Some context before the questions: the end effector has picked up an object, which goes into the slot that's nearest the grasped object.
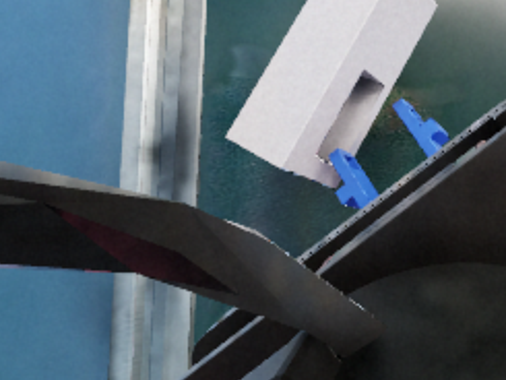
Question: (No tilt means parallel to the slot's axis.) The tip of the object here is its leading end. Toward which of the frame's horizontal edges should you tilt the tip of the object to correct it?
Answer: Toward the bottom edge
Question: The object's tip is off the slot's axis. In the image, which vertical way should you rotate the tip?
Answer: Down
